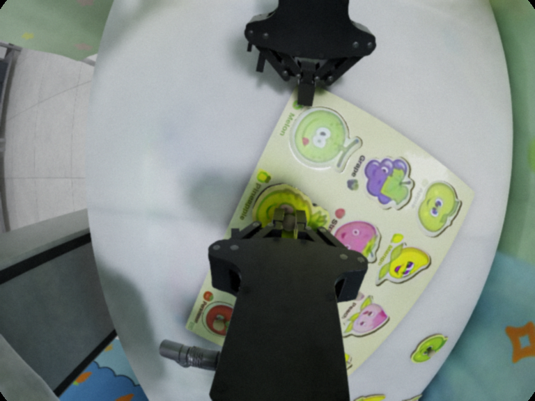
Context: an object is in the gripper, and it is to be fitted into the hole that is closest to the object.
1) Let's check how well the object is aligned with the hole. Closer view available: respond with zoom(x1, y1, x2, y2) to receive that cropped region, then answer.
zoom(240, 140, 370, 270)
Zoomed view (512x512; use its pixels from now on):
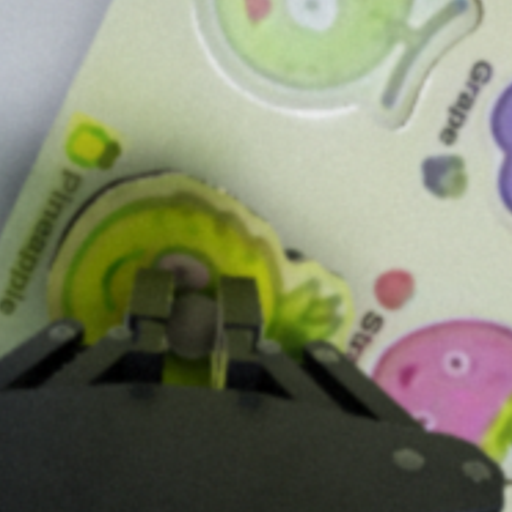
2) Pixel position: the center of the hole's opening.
(189, 300)
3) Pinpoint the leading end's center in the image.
(200, 308)
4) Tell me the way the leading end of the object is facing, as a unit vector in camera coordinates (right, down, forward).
[0.09, -0.23, 0.97]
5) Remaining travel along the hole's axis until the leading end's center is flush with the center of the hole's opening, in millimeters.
Unclear from nearly end-on: about 0 to 20 mm. A look from the side would help.
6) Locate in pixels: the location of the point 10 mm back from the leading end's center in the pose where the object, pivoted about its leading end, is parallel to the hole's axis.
(200, 320)
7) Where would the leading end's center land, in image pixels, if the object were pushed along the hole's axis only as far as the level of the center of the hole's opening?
(199, 294)
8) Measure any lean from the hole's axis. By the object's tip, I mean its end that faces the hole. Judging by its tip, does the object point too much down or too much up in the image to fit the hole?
up
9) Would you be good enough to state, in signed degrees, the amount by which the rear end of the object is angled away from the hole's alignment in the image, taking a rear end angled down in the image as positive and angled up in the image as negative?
+4°
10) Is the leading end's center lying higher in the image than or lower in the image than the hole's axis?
higher
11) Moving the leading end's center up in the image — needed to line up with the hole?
no
